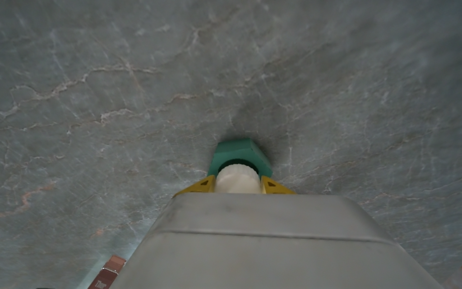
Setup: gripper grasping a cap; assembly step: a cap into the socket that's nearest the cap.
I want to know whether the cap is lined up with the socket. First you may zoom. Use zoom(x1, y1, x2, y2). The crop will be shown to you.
zoom(190, 130, 290, 230)
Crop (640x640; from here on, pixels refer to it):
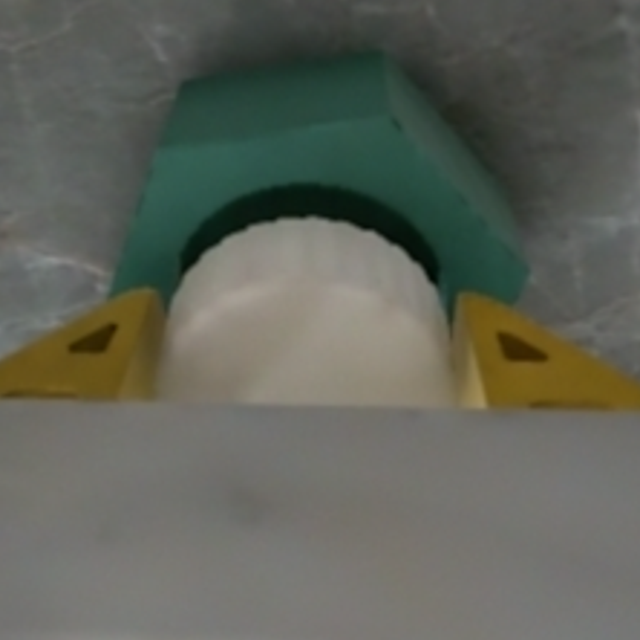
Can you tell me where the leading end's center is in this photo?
[306, 342]
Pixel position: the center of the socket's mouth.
[307, 303]
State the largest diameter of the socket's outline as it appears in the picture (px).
275 px
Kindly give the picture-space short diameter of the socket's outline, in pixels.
225 px
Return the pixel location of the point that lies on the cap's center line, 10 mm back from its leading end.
[305, 386]
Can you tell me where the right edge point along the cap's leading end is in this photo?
[447, 348]
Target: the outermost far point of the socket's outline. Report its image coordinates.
[303, 409]
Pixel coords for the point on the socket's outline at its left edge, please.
[170, 296]
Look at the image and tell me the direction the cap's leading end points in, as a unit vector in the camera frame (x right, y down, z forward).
[0.05, -0.36, 0.93]
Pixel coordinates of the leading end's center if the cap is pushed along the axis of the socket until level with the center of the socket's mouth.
[307, 313]
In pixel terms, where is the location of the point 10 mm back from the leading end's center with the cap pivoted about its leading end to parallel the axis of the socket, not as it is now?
[304, 389]
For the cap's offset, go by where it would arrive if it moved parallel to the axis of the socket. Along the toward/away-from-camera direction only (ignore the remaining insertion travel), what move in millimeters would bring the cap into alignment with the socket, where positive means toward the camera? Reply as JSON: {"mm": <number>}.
{"mm": 1.9}
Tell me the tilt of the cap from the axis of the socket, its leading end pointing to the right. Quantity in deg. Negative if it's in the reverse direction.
-0.7
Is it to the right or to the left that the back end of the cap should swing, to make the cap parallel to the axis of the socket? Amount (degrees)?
Left, 0.7°
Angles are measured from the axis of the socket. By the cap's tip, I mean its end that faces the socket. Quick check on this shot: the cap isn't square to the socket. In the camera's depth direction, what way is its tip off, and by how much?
Away from the camera, 3.1°
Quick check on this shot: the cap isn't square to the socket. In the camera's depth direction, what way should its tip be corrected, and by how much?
Toward the camera, 3.1°
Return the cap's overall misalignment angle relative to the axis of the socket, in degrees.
3.2°
